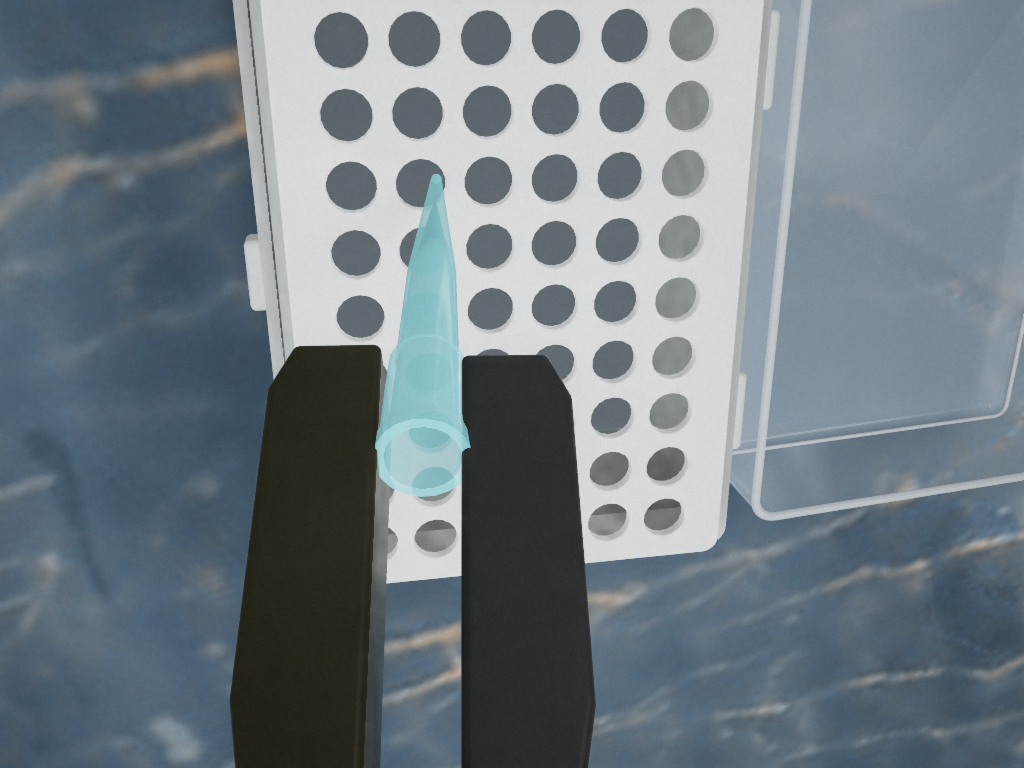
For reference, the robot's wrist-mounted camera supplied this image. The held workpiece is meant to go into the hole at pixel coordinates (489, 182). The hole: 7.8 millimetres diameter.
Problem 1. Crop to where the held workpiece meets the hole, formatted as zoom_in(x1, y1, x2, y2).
zoom_in(280, 130, 520, 370)
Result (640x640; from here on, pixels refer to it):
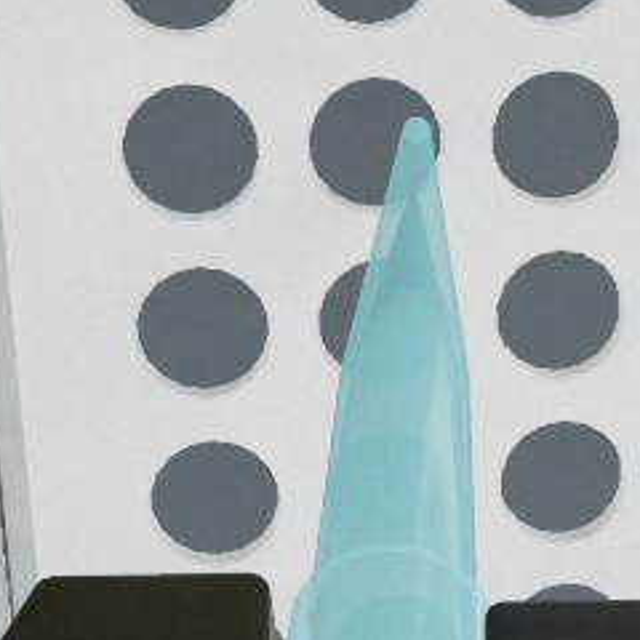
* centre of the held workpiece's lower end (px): (416, 130)
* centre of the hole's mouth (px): (558, 139)
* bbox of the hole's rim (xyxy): [492, 71, 624, 205]
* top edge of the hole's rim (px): (558, 71)
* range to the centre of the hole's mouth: 15.5 cm
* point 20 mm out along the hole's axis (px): (616, 212)
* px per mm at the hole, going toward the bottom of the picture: 17.2
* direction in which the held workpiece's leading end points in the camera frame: [-0.05, -0.55, 0.83]
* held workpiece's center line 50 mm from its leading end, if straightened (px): (539, 361)
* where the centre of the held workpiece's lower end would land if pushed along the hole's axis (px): (416, 129)
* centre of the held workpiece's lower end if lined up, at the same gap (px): (559, 140)
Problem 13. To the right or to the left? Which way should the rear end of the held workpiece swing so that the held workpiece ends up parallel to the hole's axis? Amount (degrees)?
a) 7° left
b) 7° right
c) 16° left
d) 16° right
b
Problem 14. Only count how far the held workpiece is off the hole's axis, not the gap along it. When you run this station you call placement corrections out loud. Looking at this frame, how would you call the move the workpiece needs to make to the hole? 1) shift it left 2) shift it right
2
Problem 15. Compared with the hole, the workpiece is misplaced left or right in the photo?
Left
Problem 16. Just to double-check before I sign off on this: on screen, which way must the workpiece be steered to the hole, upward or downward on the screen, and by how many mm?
Downward, 1 mm
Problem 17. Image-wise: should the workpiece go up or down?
Down
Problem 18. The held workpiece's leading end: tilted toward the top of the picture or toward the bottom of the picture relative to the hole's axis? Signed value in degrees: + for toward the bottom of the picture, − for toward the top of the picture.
-11
